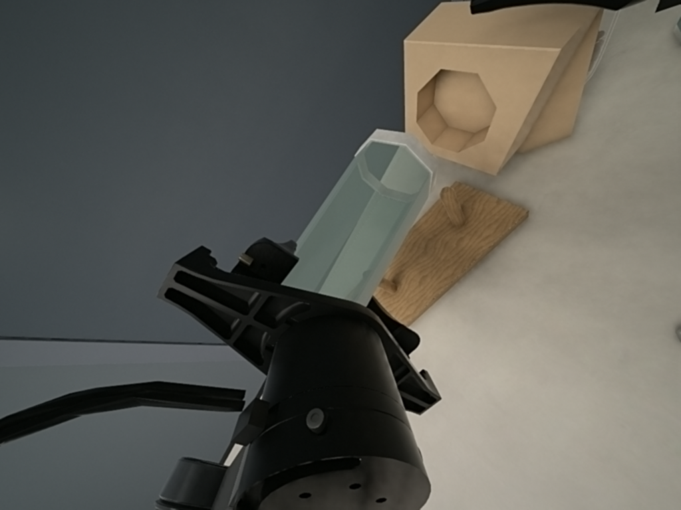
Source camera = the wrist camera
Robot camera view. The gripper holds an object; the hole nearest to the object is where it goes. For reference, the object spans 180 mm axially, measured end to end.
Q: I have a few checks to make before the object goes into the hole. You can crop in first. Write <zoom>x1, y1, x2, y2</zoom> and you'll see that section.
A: <zoom>250, 20, 570, 340</zoom>
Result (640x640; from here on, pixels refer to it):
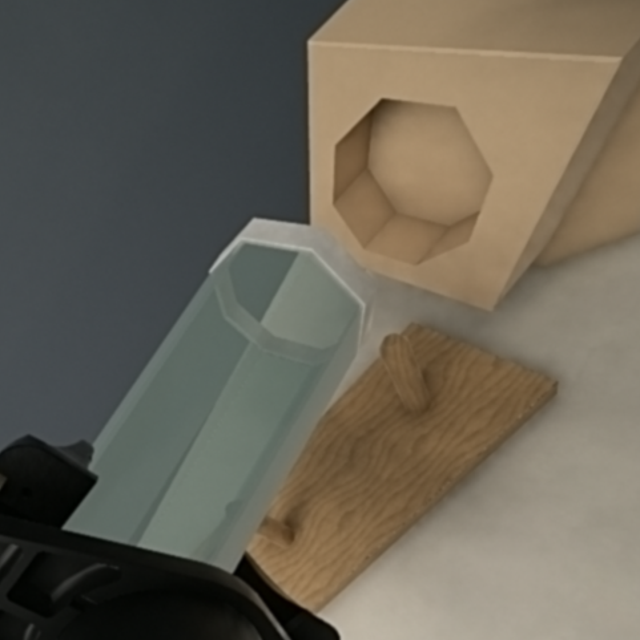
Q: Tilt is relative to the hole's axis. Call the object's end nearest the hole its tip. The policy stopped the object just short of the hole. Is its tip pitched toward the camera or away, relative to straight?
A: Its tip is pitched away from the camera.
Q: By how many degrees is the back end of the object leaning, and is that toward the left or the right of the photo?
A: 9°, toward the right.
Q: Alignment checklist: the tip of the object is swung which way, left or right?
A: left
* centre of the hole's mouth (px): (400, 192)
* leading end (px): (294, 294)
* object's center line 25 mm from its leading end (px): (270, 332)
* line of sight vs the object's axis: 52°
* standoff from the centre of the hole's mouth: 81 mm
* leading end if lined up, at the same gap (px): (303, 301)
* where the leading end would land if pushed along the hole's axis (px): (391, 186)
